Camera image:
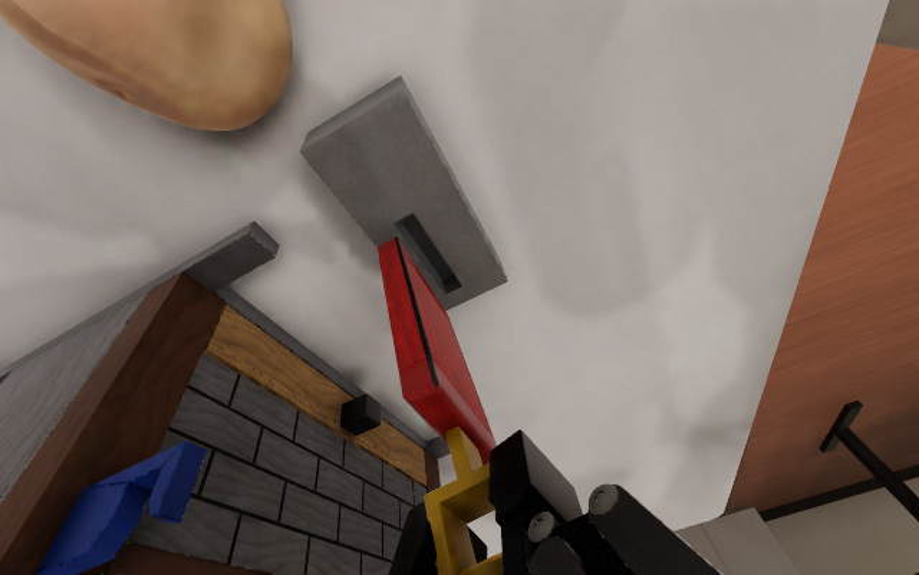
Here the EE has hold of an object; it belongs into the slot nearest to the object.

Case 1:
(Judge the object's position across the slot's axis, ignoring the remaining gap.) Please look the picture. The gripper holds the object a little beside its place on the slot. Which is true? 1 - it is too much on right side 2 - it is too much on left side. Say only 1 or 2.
2
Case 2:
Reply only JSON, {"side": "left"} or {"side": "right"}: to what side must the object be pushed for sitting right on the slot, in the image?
{"side": "right"}
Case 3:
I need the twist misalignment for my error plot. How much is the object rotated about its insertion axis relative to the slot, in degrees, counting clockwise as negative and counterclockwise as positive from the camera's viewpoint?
-3°
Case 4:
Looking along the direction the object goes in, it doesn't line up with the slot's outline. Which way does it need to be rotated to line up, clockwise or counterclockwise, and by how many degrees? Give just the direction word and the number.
counterclockwise 3
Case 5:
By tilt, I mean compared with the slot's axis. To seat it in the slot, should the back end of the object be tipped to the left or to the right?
left
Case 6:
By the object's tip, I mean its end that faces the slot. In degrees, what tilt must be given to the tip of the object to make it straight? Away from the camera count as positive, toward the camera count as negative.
-5°
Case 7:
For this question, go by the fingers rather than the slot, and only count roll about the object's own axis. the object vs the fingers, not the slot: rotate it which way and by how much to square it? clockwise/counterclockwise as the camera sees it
counterclockwise, 15°
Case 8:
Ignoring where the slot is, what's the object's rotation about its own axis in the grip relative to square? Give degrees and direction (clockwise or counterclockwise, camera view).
15° clockwise
